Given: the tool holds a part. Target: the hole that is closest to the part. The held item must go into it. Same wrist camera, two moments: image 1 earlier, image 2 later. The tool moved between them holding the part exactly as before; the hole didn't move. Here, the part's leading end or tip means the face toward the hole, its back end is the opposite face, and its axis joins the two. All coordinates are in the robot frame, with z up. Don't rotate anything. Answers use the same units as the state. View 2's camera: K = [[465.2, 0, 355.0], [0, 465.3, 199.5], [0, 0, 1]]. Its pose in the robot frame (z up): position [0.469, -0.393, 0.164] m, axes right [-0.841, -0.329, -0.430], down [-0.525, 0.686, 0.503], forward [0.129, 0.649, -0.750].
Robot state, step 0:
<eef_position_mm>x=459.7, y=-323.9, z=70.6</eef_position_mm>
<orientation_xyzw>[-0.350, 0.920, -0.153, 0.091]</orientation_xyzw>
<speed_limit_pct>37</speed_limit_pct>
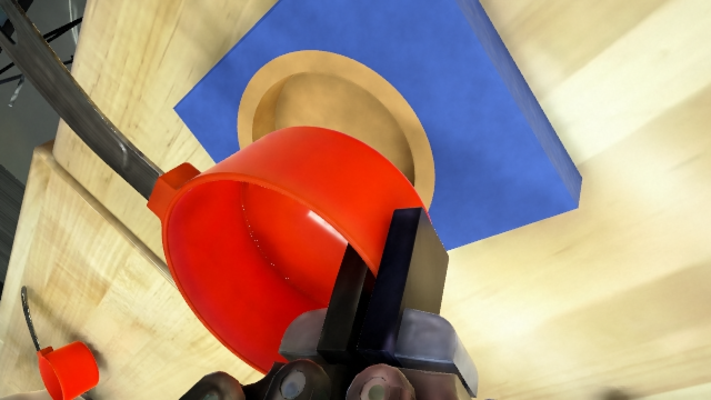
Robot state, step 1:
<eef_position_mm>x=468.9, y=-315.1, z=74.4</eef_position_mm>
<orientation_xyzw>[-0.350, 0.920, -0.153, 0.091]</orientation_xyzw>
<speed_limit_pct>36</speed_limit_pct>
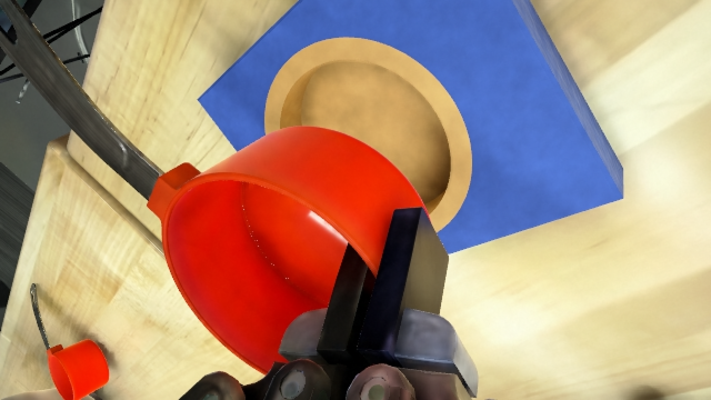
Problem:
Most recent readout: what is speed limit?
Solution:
36%

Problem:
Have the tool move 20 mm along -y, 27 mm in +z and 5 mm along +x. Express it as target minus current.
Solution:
x=5.0, y=-20.0, z=27.0
